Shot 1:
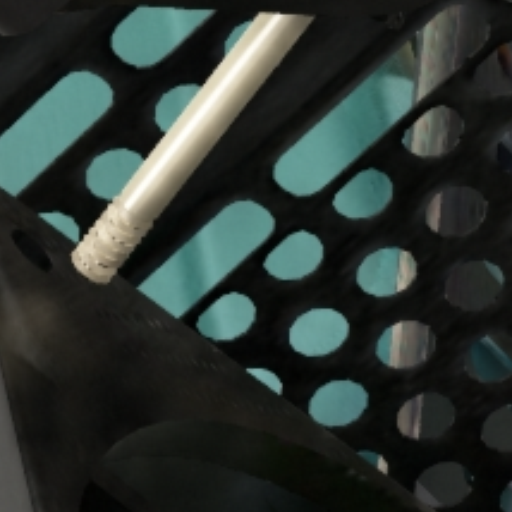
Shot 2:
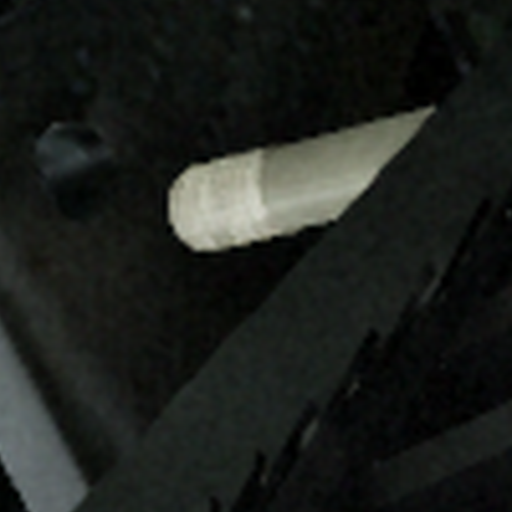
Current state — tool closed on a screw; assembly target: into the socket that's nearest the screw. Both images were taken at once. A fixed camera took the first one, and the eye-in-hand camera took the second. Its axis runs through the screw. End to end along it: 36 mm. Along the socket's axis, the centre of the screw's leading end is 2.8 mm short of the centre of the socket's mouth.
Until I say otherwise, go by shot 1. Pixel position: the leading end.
(87, 270)
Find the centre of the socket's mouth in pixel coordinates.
(31, 250)
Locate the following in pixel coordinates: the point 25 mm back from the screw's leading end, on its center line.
(280, 23)
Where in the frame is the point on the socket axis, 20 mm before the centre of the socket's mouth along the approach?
(225, 72)
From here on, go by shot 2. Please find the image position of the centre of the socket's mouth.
(77, 172)
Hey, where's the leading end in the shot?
(199, 209)
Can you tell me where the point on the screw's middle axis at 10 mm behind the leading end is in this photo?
(339, 175)
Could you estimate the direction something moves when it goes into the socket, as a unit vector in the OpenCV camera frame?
[-0.71, 0.40, 0.58]
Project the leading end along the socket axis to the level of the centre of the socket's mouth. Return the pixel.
(155, 230)
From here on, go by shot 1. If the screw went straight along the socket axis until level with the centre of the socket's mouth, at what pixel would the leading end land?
(60, 295)
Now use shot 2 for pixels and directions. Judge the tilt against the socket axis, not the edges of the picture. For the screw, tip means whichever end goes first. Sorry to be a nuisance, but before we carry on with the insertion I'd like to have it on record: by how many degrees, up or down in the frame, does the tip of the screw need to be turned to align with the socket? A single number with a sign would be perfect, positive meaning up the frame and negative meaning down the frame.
-6°
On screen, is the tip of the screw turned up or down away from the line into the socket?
up
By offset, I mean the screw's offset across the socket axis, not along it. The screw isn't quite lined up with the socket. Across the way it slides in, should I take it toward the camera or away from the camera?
toward
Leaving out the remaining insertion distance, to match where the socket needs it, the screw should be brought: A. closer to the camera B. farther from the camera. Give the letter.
A
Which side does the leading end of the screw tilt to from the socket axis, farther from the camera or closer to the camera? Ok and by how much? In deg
Farther, 13 degrees
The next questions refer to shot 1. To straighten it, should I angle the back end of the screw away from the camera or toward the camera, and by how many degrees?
Away from the camera, 12 degrees
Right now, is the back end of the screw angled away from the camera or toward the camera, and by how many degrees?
Toward the camera, 12 degrees
